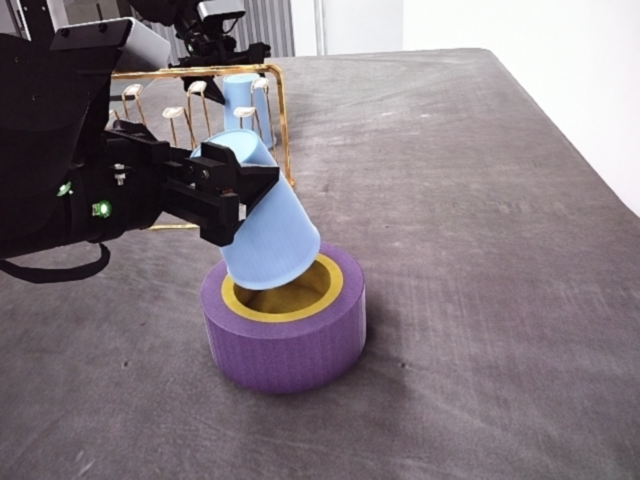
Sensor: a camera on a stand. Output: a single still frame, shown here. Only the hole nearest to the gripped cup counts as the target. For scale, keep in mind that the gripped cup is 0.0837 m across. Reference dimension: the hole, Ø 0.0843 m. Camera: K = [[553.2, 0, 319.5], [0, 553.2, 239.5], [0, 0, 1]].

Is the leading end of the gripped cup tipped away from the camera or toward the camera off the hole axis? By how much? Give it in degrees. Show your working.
Leading end at (273, 252)
30 mm back along its center line: (261, 227)
If it were straight, that would be at (269, 222)
The difference has a component of 2.7 px toward the camera
At about 0.62 px/mm, that's 2.7 / 0.62 = 4.4 mm
Its top leans asin(4.4 / 30) = 8° that way, so its leading end points away from the camera
Answer: Away, 8 degrees
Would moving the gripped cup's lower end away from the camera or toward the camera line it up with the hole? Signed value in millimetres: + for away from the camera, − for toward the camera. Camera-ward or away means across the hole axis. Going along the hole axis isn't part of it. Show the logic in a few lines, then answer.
Leading end at (273, 252), hole at (282, 281)
Gap along the axis ≈ 25.1 mm
Pushed straight in, it lands at (276, 276)
Its miss has a component of 6.5 px away from the camera
Scale that way ≈ 0.68 px/mm
Offset = 6.5 / 0.68 = 9.6 mm
Answer: -9.6
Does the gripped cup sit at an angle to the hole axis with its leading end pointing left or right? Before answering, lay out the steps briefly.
Leading end at (273, 252)
30 mm back along its center line: (261, 227)
If it were straight, that would be at (269, 222)
The difference has a component of 9.1 px left
At about 1.23 px/mm, that's 9.1 / 1.23 = 7.4 mm
Its top leans asin(7.4 / 30) = 14° that way, so its leading end points right
Answer: Right
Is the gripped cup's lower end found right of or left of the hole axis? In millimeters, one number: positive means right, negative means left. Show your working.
Leading end at (273, 252), hole at (282, 281)
Gap along the axis ≈ 25.1 mm
Pushed straight in, it lands at (276, 276)
Its miss has a component of 5.0 px left
Scale that way ≈ 1.16 px/mm
Offset = 5.0 / 1.16 = 4.3 mm
Answer: -4.3
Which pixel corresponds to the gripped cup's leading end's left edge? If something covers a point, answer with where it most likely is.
(227, 267)
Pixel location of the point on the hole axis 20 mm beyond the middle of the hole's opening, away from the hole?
(279, 262)
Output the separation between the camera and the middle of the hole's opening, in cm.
47.8 cm
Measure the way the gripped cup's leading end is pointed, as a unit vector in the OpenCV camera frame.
[0.28, 0.70, 0.66]
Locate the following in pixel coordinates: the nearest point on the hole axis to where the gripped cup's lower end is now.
(279, 257)
